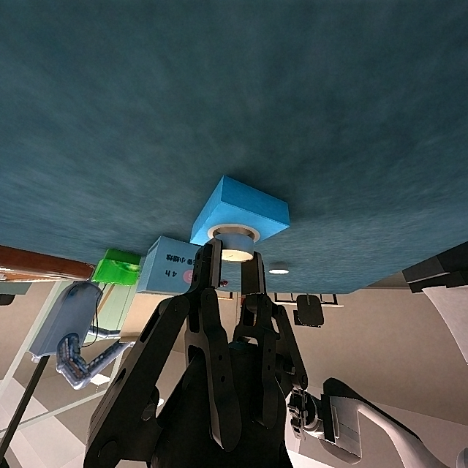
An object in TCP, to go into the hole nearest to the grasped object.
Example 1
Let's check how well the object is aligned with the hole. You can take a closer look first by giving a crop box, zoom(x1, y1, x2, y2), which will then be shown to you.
zoom(210, 190, 310, 290)
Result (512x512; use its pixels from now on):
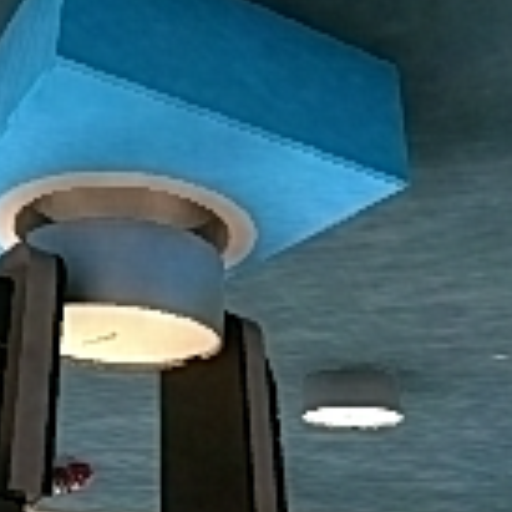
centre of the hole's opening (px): (121, 236)
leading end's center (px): (119, 261)
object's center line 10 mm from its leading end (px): (116, 313)
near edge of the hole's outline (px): (124, 185)
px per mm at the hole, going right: 5.5
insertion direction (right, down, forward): [0.06, -0.90, 0.42]
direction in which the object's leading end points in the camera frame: [0.06, -0.90, 0.42]
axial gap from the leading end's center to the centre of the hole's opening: 4.1 mm
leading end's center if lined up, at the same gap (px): (120, 257)
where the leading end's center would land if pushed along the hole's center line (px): (121, 240)
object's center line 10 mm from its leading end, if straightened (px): (116, 313)
